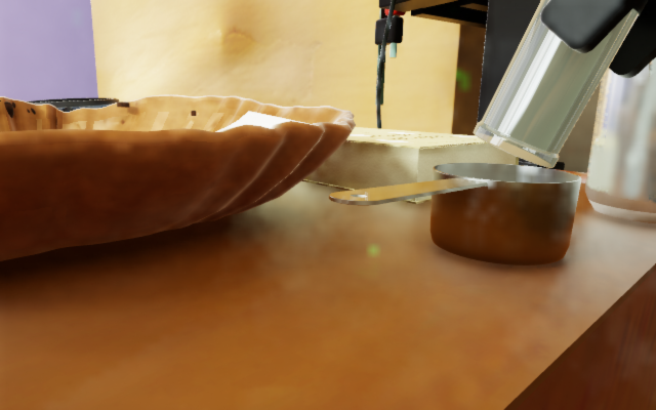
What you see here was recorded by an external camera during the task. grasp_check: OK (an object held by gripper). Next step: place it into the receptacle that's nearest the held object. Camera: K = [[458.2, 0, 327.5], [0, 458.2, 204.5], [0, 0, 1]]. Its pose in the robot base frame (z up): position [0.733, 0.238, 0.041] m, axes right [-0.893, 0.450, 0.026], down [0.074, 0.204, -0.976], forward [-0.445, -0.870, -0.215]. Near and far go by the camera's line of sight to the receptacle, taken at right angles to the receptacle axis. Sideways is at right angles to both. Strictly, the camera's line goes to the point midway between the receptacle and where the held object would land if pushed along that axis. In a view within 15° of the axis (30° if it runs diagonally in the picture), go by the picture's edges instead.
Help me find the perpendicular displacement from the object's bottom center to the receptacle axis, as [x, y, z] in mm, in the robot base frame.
[3.6, 0.0, 0.0]
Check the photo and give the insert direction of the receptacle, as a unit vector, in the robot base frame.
[0.00, 0.00, -1.00]
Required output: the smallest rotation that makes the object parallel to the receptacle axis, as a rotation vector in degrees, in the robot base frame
[17, 12, 0]
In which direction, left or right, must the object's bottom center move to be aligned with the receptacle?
left
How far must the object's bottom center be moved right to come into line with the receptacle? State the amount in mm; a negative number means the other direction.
-2.4
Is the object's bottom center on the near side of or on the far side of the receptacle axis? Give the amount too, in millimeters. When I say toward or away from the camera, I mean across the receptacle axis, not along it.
Hard to tell from this view: probably between 1.0 mm to the near side and 13.0 mm to the far side. A closer look or another angle would help.
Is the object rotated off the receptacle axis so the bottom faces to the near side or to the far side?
far side
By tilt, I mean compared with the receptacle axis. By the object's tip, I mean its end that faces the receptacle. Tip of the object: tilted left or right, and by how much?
Left by 21°
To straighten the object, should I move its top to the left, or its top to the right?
Top to the left
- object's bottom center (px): (512, 149)
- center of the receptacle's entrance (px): (503, 171)
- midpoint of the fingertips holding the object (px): (584, 51)
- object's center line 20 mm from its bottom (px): (538, 101)
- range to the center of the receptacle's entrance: 19.4 cm
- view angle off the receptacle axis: 83°
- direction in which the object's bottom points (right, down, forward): [-0.34, 0.87, 0.36]
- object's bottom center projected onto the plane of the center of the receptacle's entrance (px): (509, 171)
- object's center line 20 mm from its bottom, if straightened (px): (518, 97)
